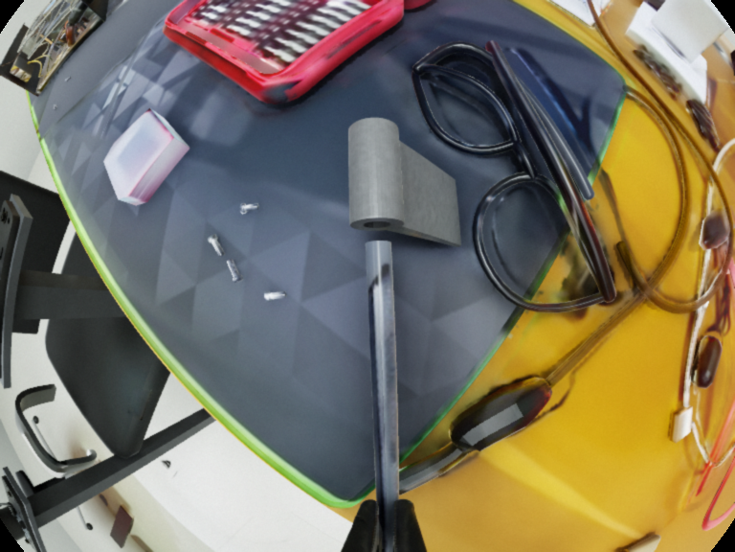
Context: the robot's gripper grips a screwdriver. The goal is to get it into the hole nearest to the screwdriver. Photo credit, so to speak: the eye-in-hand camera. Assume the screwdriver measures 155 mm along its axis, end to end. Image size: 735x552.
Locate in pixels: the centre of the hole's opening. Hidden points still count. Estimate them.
[377, 224]
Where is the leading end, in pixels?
[378, 242]
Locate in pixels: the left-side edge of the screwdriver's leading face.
[365, 243]
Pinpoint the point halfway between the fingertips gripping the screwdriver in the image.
[387, 508]
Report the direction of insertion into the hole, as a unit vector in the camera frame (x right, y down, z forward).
[-0.03, -1.00, 0.07]
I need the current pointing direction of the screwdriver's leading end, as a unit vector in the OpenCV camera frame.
[-0.04, -1.00, 0.08]
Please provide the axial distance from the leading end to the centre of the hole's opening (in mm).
5
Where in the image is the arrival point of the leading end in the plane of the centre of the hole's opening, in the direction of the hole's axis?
[377, 223]
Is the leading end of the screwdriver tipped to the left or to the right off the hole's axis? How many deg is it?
0.9 degrees left
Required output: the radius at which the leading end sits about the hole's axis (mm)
1
